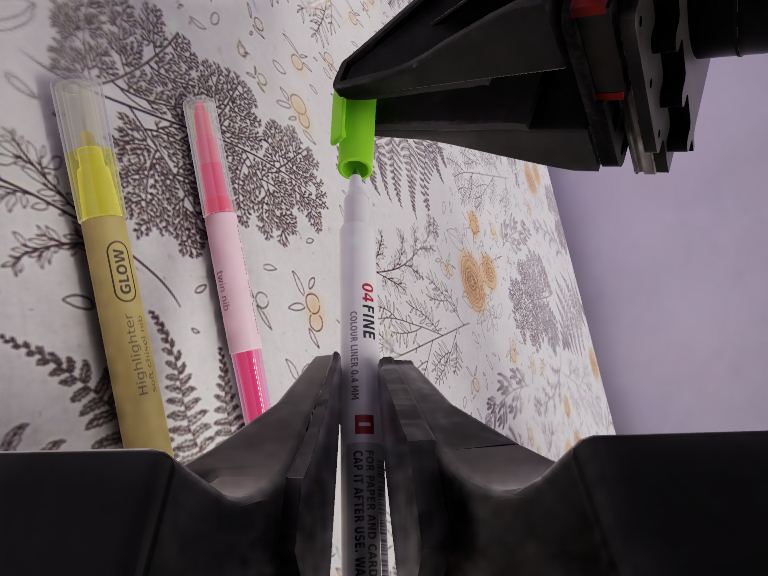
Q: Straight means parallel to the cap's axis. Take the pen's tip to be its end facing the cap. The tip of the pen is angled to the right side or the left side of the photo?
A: It is angled to the left side.
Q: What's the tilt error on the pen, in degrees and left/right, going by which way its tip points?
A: 4° left
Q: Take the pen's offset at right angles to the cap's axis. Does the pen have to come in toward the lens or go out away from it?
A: out
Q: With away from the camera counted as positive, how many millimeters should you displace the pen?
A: 4.3 mm
